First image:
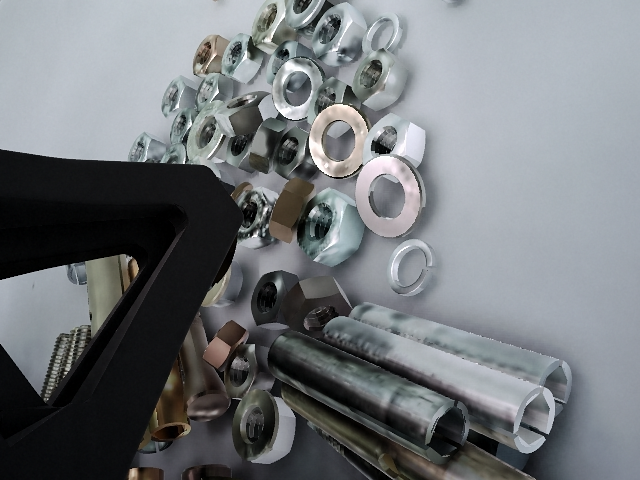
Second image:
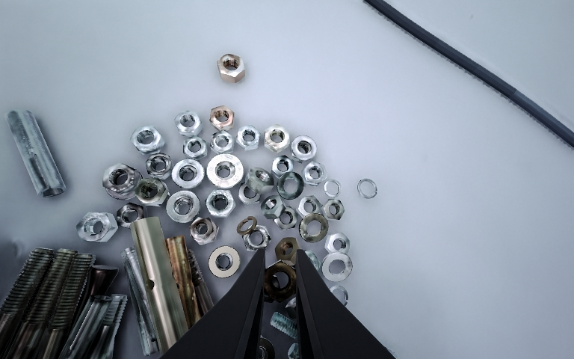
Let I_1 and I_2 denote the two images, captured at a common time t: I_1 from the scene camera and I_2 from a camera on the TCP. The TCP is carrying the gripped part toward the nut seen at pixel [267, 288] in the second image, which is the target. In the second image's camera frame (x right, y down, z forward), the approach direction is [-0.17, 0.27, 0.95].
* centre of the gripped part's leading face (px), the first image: (221, 248)
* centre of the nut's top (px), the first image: (266, 297)
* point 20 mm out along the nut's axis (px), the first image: (194, 276)
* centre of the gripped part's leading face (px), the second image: (280, 279)
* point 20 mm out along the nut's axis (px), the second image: (271, 296)
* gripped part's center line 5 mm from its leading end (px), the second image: (280, 280)
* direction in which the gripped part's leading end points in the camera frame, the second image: [-0.04, 0.26, 0.96]
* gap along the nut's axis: 15.9 mm
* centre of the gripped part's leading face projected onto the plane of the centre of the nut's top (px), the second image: (275, 275)
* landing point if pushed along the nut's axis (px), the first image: (277, 266)
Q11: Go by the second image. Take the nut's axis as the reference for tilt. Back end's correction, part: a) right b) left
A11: a
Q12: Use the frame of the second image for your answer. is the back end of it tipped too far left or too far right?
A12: left
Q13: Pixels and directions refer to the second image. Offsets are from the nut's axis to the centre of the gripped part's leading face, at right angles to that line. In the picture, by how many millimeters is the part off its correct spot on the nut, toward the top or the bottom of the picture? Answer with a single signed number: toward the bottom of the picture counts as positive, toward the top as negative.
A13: -6.4 mm
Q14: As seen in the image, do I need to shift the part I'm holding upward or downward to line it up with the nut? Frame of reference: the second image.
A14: downward
